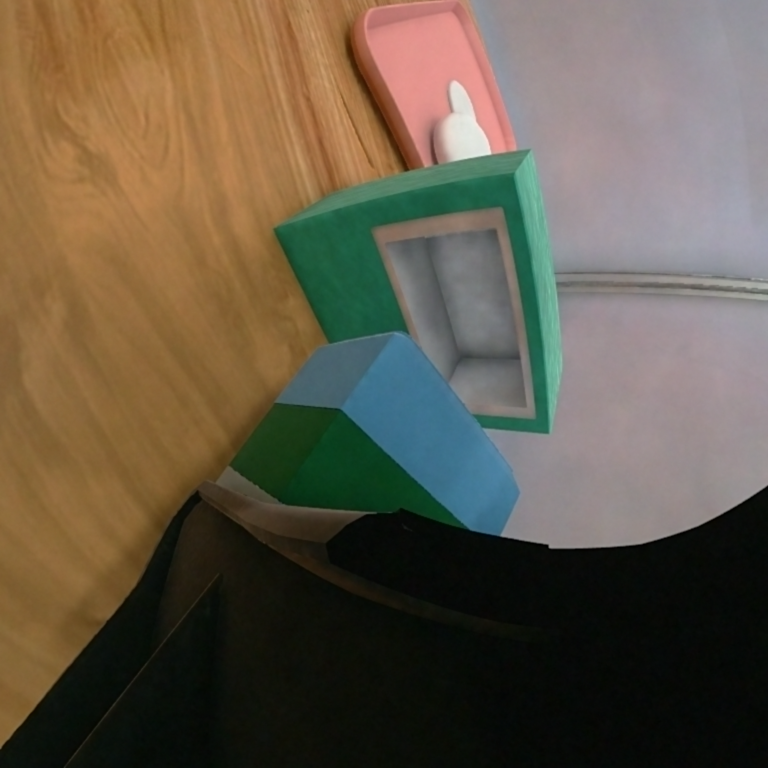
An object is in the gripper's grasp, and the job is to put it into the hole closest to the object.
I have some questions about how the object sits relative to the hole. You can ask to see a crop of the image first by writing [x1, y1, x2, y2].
[290, 140, 710, 560]
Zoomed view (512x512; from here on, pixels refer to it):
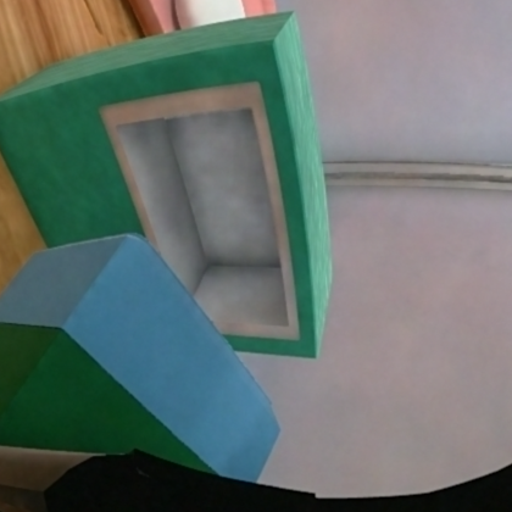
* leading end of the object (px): (176, 330)
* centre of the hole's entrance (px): (212, 232)
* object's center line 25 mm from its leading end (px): (119, 425)
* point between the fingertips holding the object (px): (48, 509)
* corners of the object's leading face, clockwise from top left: (57, 242), (141, 226), (278, 407), (196, 393)
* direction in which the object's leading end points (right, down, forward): [0.51, -0.75, 0.41]
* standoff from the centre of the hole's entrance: 33 mm
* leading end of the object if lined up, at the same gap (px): (169, 317)
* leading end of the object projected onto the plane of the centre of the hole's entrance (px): (216, 245)
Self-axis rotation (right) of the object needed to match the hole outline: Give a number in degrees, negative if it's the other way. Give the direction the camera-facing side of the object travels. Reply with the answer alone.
16
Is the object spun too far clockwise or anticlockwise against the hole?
anticlockwise
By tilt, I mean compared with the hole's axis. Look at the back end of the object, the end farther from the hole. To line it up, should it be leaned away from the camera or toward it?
Toward it
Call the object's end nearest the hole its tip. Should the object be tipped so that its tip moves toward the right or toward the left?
Its tip should move toward the left.
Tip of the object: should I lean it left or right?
Left.
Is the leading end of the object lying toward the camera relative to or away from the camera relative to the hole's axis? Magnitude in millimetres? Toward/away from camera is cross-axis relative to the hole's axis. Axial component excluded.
away, 3 mm
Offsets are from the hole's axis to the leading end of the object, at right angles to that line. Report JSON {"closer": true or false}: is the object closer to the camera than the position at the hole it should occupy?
{"closer": false}
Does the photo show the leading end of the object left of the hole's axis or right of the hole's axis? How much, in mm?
right, 3 mm
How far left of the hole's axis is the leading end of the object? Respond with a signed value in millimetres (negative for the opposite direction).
-3
